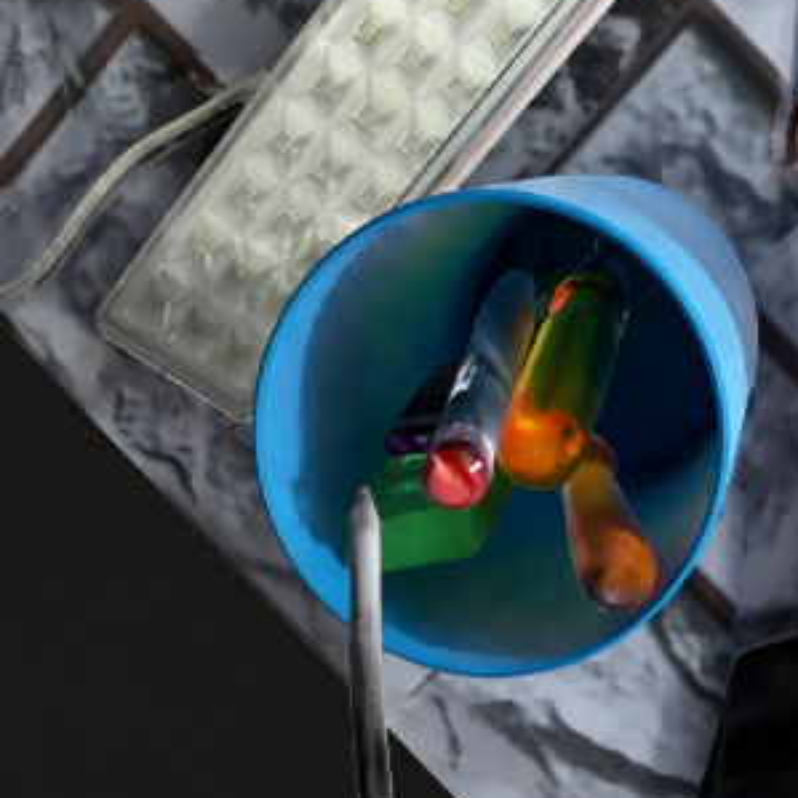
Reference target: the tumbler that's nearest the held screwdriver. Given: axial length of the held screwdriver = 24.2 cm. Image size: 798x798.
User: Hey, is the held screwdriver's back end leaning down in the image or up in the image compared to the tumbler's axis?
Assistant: Down
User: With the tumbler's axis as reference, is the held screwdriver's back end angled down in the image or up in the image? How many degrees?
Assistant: Down, 20.5°
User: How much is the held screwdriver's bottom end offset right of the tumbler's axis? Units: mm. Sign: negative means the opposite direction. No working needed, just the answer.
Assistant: -17.4
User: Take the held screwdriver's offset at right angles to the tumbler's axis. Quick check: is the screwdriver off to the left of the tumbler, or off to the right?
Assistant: It's off to the left.
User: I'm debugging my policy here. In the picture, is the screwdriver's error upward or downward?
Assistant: Downward
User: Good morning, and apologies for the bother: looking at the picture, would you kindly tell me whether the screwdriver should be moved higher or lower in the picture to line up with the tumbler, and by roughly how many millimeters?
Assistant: Higher, by 6.0 mm
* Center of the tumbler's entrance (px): (484, 442)
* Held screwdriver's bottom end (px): (363, 491)
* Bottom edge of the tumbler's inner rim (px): (481, 669)
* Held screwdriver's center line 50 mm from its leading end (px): (386, 660)
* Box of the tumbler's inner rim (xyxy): [263, 202, 716, 666]
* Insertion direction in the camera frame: [0.21, -0.34, 0.92]
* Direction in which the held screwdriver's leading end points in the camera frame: [-0.08, -0.65, 0.75]
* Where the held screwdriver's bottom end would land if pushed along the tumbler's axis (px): (386, 474)
